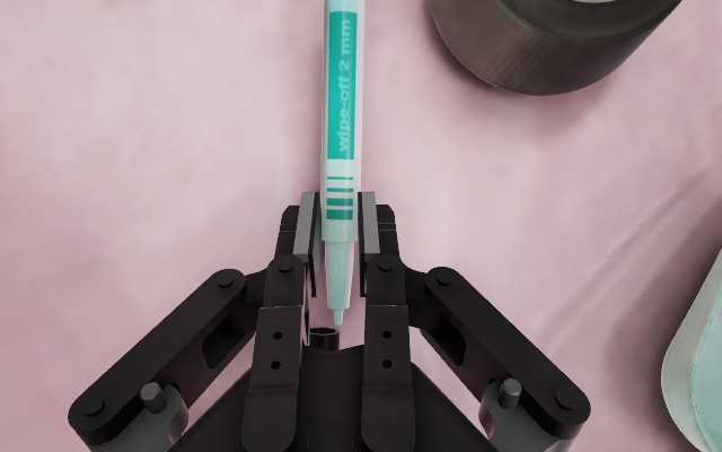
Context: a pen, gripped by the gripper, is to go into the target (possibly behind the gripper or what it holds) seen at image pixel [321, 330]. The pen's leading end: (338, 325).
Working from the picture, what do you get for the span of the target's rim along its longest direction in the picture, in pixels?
28 px
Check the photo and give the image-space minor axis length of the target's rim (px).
6 px
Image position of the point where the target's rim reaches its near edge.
(321, 334)
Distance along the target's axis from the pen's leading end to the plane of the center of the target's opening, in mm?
4 mm
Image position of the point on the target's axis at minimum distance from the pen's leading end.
(322, 322)
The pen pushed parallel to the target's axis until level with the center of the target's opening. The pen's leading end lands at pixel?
(337, 333)
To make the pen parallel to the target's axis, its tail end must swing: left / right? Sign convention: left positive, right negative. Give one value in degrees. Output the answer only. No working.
-1
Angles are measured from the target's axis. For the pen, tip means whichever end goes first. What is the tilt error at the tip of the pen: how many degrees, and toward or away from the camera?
6° away from the camera
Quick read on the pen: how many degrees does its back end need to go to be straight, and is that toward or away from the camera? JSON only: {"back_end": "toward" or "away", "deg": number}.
{"back_end": "away", "deg": 6}
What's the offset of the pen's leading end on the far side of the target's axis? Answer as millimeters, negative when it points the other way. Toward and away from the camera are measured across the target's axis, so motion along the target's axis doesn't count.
-5
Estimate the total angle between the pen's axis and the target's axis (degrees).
6 degrees
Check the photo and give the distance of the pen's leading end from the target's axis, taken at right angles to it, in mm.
9 mm
